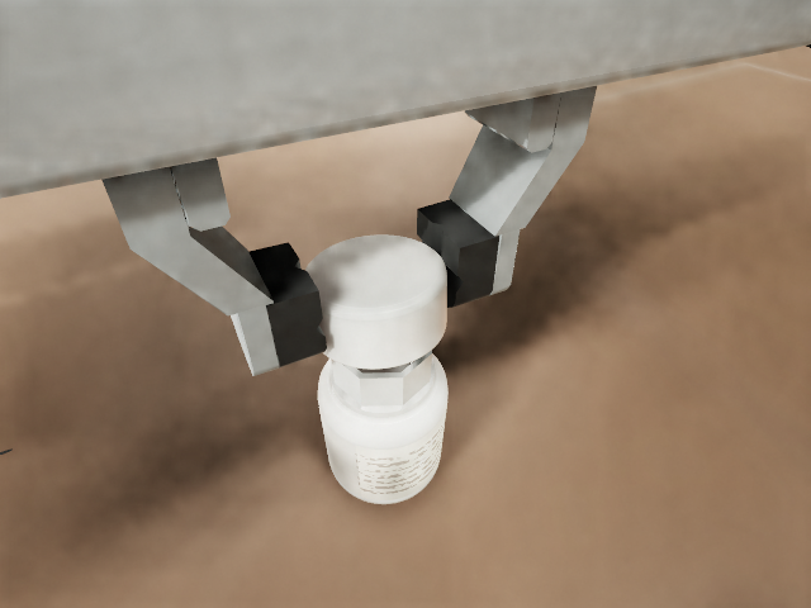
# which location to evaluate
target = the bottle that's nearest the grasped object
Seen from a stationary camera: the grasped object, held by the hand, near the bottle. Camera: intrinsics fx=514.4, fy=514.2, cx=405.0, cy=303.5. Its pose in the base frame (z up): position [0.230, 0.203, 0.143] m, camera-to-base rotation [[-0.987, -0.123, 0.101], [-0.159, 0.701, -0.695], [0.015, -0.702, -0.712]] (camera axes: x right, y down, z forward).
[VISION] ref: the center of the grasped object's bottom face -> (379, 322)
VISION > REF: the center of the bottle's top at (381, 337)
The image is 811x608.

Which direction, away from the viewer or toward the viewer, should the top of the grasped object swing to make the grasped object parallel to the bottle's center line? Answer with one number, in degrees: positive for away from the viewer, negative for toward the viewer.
-8
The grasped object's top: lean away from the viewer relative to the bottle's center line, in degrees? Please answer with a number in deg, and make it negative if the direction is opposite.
8
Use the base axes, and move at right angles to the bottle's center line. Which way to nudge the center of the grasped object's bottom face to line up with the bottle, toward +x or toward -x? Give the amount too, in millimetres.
-x, 0.3 mm
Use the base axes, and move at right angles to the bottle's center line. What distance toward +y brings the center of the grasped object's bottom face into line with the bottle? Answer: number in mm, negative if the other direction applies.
-0.5
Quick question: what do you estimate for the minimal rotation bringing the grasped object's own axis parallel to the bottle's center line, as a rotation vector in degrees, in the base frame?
[-8, -5, 0]
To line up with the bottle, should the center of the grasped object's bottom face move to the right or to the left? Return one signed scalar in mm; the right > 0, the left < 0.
0.4
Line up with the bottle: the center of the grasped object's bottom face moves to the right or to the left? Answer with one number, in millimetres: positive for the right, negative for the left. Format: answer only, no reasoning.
0.4
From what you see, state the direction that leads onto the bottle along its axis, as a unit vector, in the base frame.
[0.00, 0.00, -1.00]
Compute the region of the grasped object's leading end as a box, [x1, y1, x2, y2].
[312, 284, 446, 370]
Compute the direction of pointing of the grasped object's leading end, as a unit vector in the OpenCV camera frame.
[0.05, 0.80, 0.60]
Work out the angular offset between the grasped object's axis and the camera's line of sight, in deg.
51°
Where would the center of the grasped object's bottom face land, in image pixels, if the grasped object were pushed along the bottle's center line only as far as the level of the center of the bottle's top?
(379, 339)
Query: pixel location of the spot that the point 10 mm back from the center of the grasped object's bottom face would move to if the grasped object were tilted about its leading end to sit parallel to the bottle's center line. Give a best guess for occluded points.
(378, 290)
